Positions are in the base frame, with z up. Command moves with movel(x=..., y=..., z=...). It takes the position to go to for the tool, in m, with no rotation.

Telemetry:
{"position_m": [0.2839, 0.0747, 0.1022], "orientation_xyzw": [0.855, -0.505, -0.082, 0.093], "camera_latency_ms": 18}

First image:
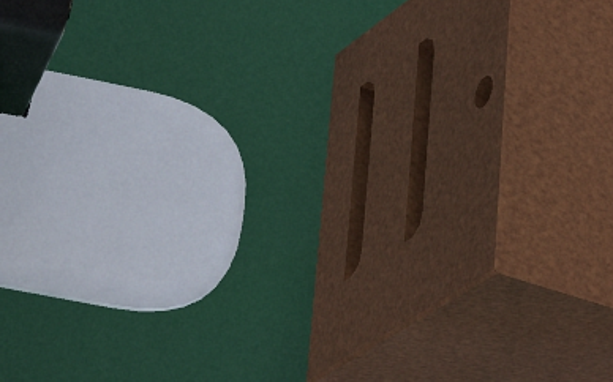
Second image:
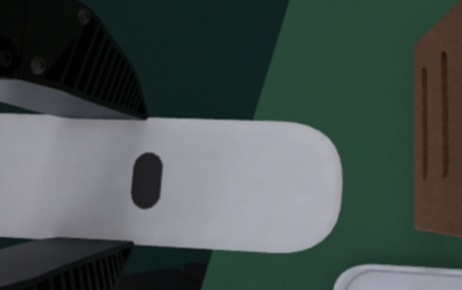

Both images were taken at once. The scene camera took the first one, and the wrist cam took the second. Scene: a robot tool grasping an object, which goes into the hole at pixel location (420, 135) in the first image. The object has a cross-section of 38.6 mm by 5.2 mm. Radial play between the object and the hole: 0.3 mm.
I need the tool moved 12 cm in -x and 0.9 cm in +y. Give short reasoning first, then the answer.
Now at [0.2839, 0.0747, 0.1022]
Move by [-0.1200, 0.0090, 0.0000]
x: 0.2839 - 0.1200 = 0.1639
y: 0.0747 + 0.0090 = 0.0837
z: 0.1022 + 0.0000 = 0.1022
Answer: movel(x=0.1639, y=0.0837, z=0.1022)
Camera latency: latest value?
18 ms
